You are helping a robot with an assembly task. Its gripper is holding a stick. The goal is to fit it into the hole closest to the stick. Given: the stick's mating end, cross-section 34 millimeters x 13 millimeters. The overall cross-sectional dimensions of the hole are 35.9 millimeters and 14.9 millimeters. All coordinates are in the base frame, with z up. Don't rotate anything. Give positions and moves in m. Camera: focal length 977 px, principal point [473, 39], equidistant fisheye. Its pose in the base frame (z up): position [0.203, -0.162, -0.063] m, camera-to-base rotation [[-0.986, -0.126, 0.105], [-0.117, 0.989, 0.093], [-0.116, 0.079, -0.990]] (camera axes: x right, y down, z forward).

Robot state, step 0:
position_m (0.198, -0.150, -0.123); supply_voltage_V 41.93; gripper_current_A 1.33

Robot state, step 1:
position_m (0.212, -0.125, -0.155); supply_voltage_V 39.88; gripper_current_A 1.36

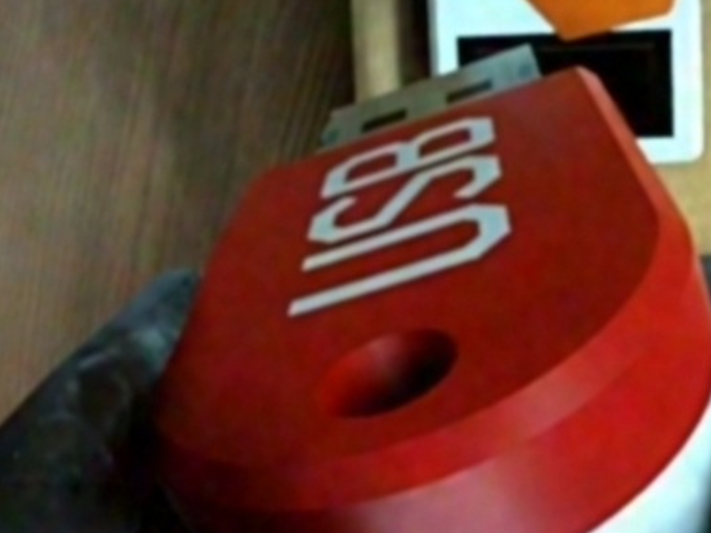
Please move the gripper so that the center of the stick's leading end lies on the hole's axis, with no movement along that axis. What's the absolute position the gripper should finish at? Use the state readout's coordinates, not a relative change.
(0.193, -0.127, -0.155)
